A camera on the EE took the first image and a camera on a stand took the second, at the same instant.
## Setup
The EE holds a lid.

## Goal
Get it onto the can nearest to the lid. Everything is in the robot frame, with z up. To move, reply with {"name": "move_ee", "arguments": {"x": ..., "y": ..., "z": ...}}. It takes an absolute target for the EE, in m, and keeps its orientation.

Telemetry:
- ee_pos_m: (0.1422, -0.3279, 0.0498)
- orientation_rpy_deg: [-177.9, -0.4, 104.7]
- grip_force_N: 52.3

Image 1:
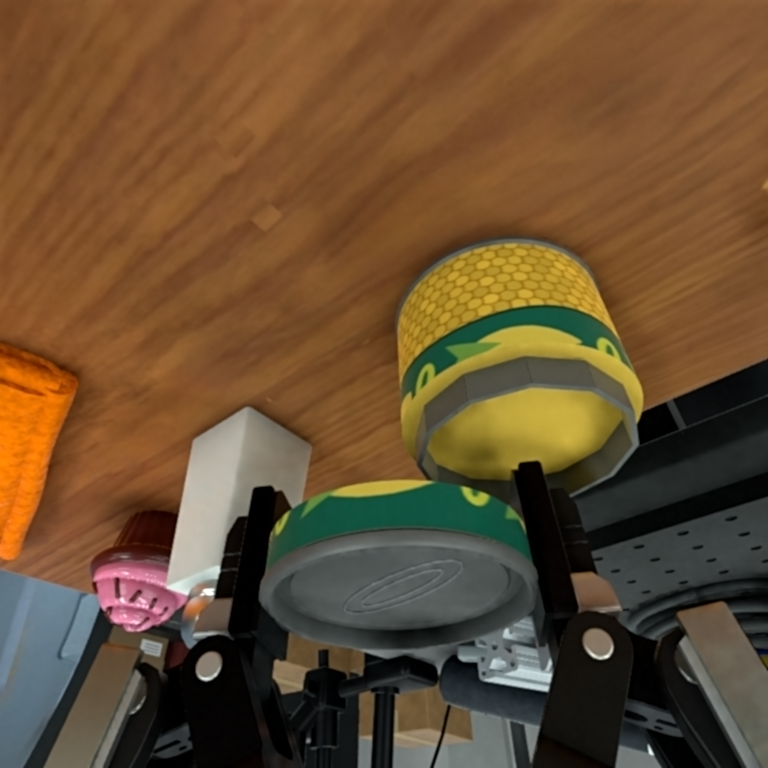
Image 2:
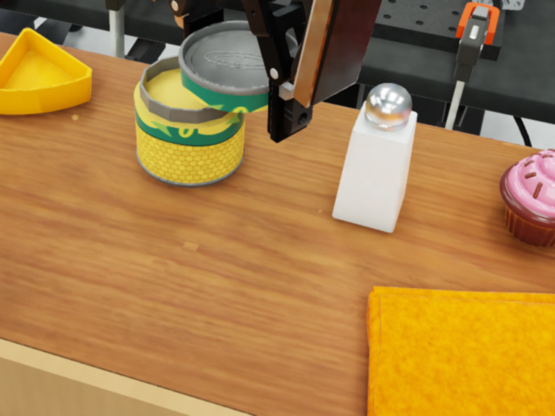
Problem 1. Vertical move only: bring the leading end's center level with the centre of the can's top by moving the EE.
{"name": "move_ee", "arguments": {"x": 0.1422, "y": -0.3279, "z": 0.0303}}
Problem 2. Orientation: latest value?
[-177.9, -0.4, 104.7]
